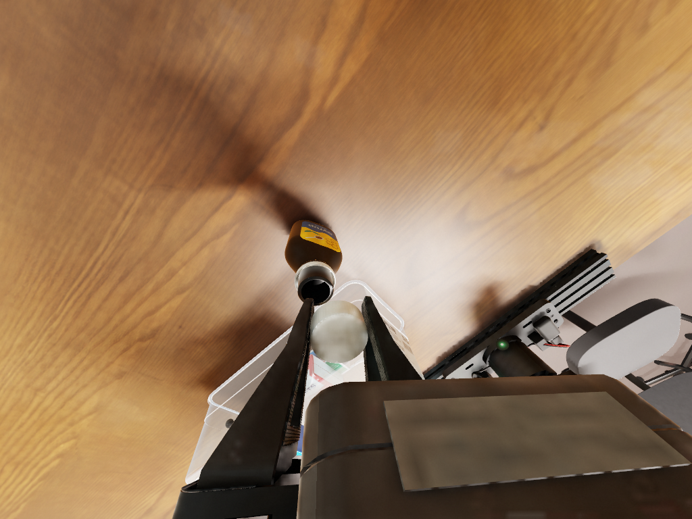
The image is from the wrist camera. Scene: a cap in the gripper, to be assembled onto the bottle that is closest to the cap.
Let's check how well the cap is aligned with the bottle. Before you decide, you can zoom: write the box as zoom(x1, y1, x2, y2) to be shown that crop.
zoom(260, 230, 380, 350)
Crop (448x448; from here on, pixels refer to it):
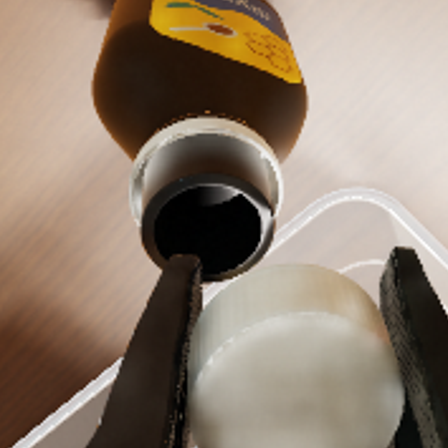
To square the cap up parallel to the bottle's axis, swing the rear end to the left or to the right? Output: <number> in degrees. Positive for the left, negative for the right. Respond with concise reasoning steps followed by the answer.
Leading end at [289, 353]
10 mm back along its center line: [295, 392]
If it were straight, that would be at [297, 403]
The difference has a component of 0.5 px to the left
At about 7.12 px/mm, that's 0.5 / 7.12 = 0.1 mm
Its rear end leans asin(0.1 / 10) = 1° that way, so its leading end points to the right
Answer: -1
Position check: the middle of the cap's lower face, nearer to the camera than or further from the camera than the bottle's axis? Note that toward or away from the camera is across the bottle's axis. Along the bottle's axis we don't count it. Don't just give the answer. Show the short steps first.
Leading end at [289, 353], bottle at [208, 231]
Gap along the axis ≈ 30.8 mm
Pushed straight on, it lands at [270, 237]
Its miss has a component of 13.3 px further from the camera
Scale that way ≈ 4.47 px/mm
Offset = 13.3 / 4.47 = 3.0 mm
Answer: Further
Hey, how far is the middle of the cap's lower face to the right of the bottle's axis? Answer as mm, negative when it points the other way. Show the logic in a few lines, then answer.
Leading end at [289, 353], bottle at [208, 231]
Gap along the axis ≈ 30.8 mm
Pushed straight on, it lands at [270, 237]
Its miss has a component of 60.9 px to the right
Scale that way ≈ 5.46 px/mm
Offset = 60.9 / 5.46 = 11.2 mm
Answer: 11.2
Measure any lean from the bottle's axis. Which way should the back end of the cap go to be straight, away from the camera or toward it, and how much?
Away from the camera, 11 degrees.
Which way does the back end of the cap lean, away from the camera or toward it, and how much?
Toward the camera, 11 degrees.
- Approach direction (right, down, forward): [-0.15, -0.44, 0.89]
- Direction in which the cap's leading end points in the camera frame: [-0.13, -0.26, 0.96]
